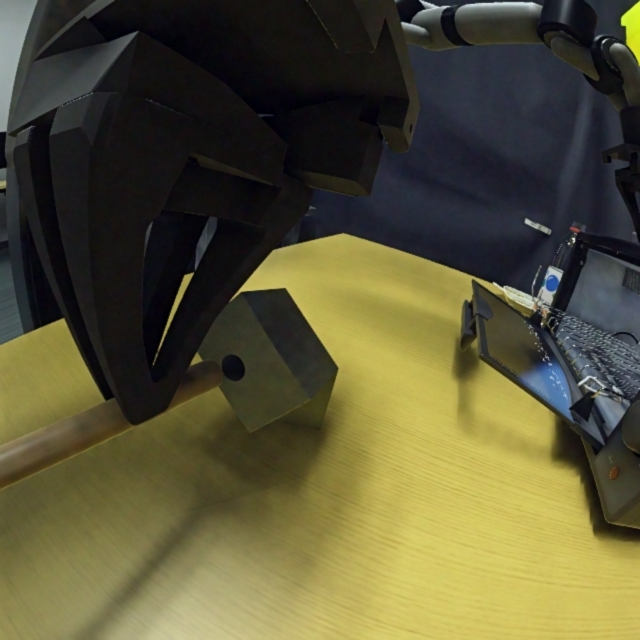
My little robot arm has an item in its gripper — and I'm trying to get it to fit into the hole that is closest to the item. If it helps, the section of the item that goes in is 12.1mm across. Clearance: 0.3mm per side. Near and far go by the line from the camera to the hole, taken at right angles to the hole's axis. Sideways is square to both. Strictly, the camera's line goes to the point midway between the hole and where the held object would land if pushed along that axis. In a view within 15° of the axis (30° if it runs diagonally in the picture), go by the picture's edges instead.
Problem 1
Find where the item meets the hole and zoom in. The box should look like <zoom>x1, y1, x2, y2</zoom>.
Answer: <zoom>170, 320, 270, 420</zoom>
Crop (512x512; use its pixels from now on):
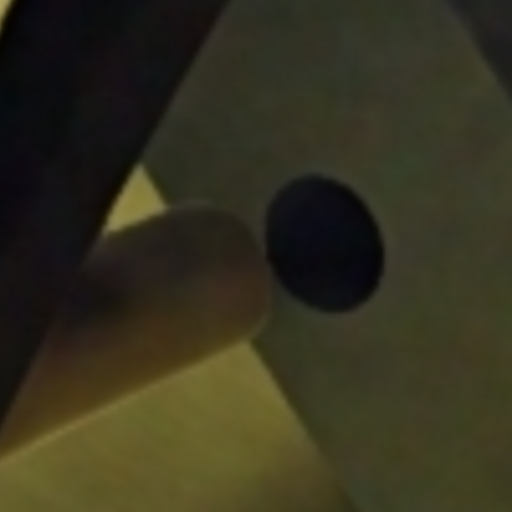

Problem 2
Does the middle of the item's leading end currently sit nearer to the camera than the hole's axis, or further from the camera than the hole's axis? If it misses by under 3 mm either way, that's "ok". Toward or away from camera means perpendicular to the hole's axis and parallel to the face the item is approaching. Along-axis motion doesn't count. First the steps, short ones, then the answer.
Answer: Leading end at [223, 268], hole at [322, 245]
Gap along the axis ≈ 16.0 mm
Pushed straight in, it lands at [327, 220]
Its miss has a component of 14.9 px nearer to the camera
Scale that way ≈ 8.96 px/mm
Offset = 14.9 / 8.96 = 1.7 mm
Answer: ok
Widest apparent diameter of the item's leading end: 147 px
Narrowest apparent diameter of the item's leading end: 107 px
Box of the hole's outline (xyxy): [263, 175, 384, 313]
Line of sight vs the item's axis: 41 degrees
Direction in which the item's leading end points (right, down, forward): [0.31, -0.13, 0.94]
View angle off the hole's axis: 36 degrees
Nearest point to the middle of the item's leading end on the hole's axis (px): [219, 295]
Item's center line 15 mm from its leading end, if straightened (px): [106, 322]
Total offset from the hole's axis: 2.5 mm
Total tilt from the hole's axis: 1 degree
